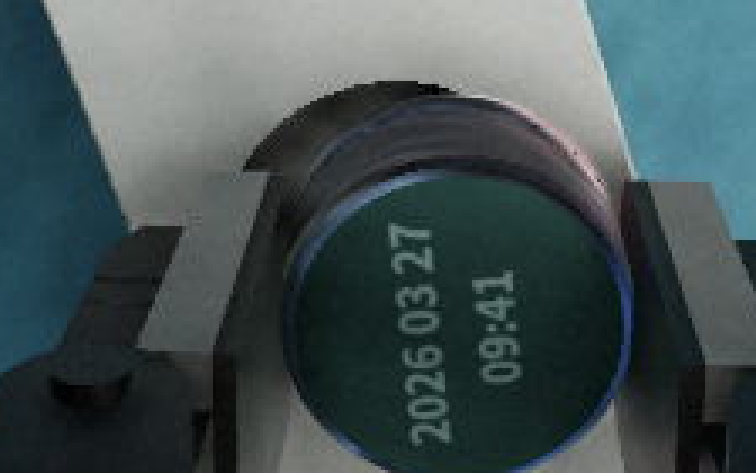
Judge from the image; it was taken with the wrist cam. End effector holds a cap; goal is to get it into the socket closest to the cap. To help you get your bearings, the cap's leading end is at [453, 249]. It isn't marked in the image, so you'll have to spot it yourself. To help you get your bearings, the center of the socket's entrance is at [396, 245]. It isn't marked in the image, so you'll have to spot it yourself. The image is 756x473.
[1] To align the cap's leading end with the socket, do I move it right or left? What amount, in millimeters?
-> Left, 5 mm
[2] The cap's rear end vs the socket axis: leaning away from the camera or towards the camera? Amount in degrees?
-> Away, 0.4°
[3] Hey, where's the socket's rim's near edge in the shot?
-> [389, 81]
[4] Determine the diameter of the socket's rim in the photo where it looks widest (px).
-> 345 px
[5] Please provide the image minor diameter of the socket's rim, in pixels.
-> 319 px
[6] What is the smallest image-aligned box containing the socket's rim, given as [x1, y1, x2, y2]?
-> [223, 81, 569, 402]
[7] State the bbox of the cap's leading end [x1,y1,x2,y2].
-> [287, 92, 618, 398]
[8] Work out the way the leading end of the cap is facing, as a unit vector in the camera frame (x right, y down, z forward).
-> [0.00, -0.27, 0.96]
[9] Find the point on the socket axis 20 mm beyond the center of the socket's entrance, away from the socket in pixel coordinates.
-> [396, 351]
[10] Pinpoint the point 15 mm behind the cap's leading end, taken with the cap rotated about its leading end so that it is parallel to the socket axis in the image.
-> [458, 326]
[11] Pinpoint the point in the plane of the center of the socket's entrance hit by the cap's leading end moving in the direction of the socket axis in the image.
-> [452, 243]
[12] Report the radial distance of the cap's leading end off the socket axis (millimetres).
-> 5 mm
